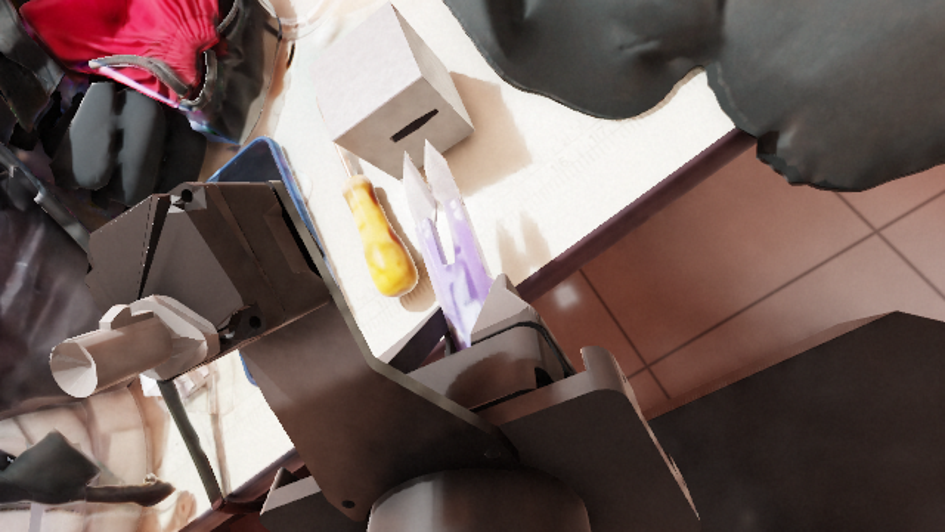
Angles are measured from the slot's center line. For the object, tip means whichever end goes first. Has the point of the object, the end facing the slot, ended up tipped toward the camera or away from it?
Toward the camera

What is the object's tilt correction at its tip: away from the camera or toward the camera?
The tip needs 3° away from the camera.

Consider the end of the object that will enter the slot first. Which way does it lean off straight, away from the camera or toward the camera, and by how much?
Toward the camera, 3°

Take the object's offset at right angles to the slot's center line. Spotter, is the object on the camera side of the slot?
Yes

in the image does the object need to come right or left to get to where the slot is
right

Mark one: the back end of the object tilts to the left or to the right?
left

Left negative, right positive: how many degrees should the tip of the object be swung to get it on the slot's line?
-2°

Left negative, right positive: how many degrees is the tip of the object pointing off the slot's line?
2°
